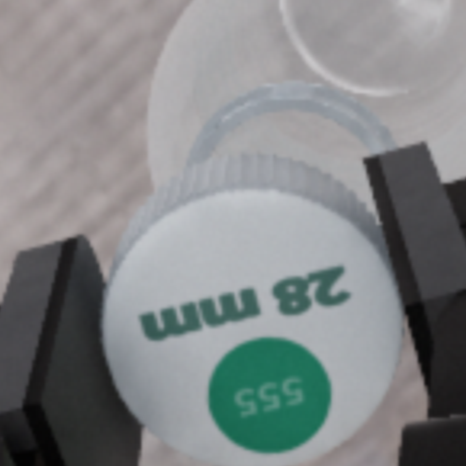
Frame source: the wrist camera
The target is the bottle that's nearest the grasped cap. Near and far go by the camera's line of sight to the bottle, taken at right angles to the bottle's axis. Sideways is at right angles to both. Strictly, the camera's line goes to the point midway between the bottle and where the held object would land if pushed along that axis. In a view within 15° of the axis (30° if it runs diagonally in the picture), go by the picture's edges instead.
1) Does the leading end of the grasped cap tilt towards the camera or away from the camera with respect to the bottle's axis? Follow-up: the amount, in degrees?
away, 3°

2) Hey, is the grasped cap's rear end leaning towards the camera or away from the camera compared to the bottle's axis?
towards

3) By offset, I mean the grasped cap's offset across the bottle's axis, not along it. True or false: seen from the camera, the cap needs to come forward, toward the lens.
False

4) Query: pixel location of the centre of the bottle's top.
(281, 228)

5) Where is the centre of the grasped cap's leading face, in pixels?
(254, 292)

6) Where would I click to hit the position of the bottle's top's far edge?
(240, 314)

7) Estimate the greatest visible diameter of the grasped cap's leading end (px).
288 px

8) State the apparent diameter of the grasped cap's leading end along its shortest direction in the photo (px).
274 px

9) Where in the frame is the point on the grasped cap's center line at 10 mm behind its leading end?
(252, 321)

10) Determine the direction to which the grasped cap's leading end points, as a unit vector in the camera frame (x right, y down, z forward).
[-0.01, -0.24, 0.97]

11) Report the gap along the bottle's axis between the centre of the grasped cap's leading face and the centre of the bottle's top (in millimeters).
34.2 mm

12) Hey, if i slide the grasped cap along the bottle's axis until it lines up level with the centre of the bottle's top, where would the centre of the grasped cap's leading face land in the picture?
(291, 215)

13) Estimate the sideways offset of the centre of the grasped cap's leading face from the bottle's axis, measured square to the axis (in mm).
2.2 mm
